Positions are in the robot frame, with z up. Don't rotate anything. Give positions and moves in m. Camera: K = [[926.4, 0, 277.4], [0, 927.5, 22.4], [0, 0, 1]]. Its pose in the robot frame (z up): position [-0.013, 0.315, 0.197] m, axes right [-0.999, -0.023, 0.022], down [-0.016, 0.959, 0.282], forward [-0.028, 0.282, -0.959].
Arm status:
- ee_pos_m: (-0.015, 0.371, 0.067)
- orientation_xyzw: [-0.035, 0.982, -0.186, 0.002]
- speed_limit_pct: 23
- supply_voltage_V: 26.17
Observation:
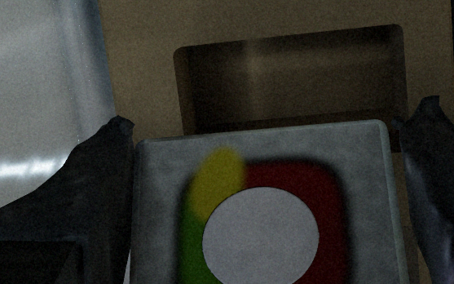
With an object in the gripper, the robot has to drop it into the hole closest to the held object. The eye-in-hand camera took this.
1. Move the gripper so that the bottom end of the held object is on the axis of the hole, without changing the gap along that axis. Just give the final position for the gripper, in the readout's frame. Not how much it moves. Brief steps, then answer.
Now at (-0.015, 0.371, 0.067)
Move by (-0.005, -0.003, 0.000)
x: -0.015 - 0.005 = -0.020
y: 0.371 - 0.003 = 0.368
z: 0.067 + 0.000 = 0.067
Answer: (-0.020, 0.368, 0.067)
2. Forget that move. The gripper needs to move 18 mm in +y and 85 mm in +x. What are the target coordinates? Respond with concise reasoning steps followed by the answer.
Now at (-0.015, 0.371, 0.067)
Move by (0.085, 0.018, 0.000)
x: -0.015 + 0.085 = 0.070
y: 0.371 + 0.018 = 0.389
z: 0.067 + 0.000 = 0.067
Answer: (0.070, 0.389, 0.067)
